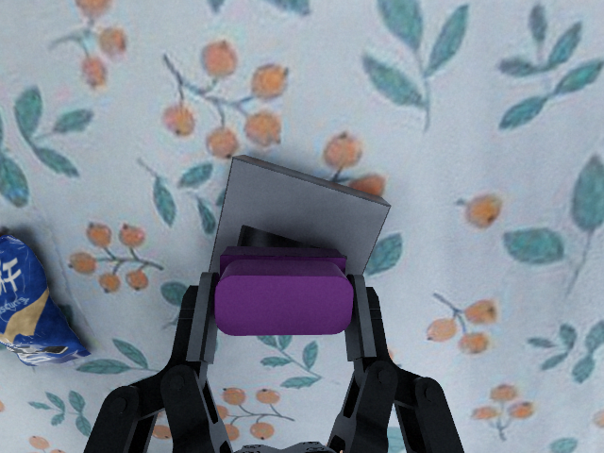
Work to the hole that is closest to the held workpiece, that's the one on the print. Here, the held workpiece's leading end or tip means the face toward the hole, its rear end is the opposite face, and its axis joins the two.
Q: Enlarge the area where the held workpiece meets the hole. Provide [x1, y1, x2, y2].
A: [220, 150, 420, 350]
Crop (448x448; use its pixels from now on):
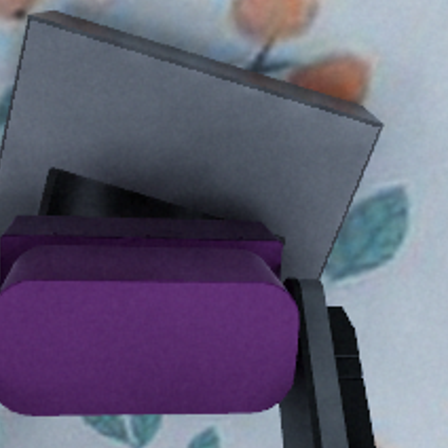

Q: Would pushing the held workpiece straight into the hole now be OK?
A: No. Tilt the held workpiece's rear end 7° left and 10° farther from the camera, pivoting on its leading end. Twist it 13° clockwise, as seen from its rear end. Shift the held workpiece 2 mm right and 1 mm closer to the camera. Then push it straight in.

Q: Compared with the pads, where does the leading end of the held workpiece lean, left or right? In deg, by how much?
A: 1° left
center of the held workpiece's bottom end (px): [139, 277]
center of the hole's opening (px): [151, 258]
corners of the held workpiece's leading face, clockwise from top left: [14, 214], [263, 220], [254, 336], [13, 335]
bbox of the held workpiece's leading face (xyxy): [13, 214, 263, 336]
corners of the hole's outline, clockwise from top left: [49, 166], [286, 237], [245, 343], [22, 277]
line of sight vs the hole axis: 26°
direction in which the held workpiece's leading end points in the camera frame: [-0.11, -0.16, 0.98]
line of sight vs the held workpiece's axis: 19°
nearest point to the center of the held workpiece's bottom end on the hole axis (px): [147, 275]
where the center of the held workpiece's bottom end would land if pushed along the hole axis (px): [144, 260]
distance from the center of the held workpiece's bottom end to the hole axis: 2 mm
